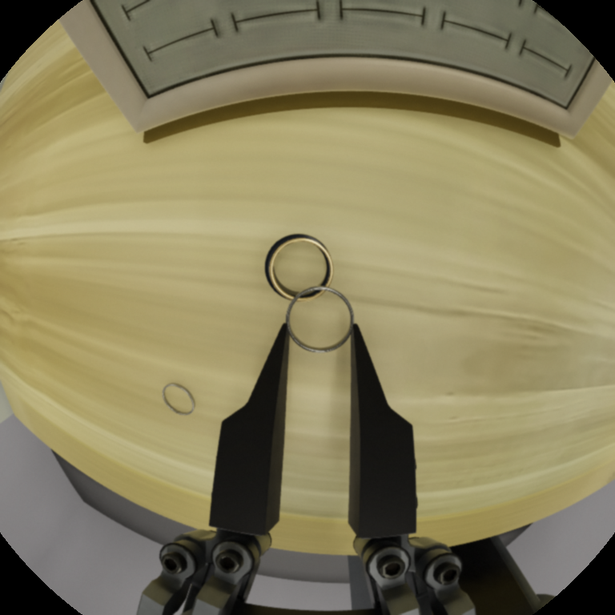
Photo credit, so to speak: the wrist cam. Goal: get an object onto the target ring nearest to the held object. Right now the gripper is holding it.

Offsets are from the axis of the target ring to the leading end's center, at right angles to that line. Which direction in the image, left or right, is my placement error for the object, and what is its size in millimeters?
Right, 6.6 mm
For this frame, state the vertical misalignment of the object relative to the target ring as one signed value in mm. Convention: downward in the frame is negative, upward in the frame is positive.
-14.2 mm
